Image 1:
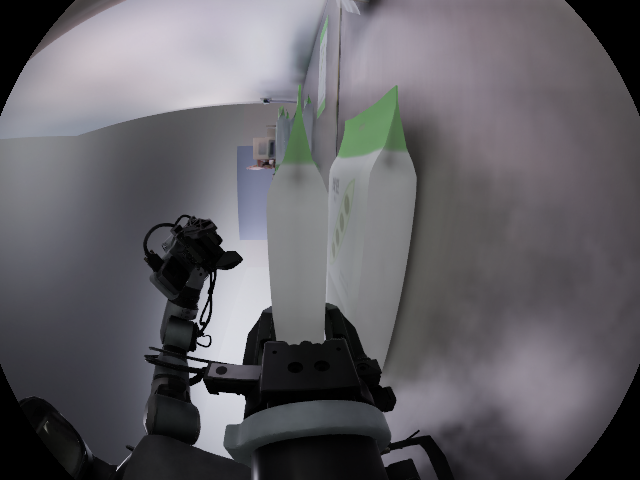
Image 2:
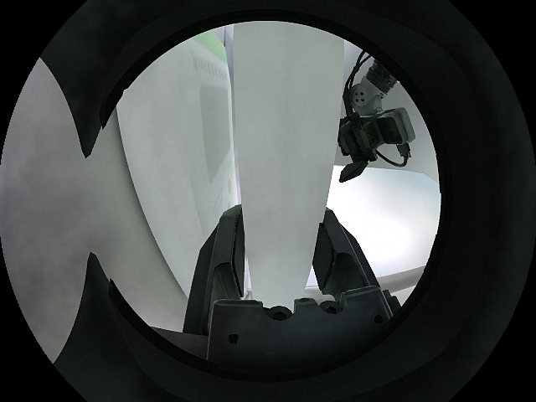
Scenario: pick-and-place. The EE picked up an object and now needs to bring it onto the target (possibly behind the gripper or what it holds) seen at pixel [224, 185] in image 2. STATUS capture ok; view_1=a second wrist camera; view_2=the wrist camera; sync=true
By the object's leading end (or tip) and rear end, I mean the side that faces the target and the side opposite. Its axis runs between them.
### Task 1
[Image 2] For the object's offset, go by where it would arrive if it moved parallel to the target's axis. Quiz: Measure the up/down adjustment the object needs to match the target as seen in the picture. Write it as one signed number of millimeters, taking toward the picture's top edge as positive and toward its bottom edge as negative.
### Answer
-6.8 mm
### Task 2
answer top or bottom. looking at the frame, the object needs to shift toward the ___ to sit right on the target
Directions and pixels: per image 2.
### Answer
bottom
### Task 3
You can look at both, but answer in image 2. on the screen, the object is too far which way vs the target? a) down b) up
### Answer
b
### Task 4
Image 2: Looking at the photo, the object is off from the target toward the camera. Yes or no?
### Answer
Yes
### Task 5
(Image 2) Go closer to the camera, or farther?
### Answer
Farther.
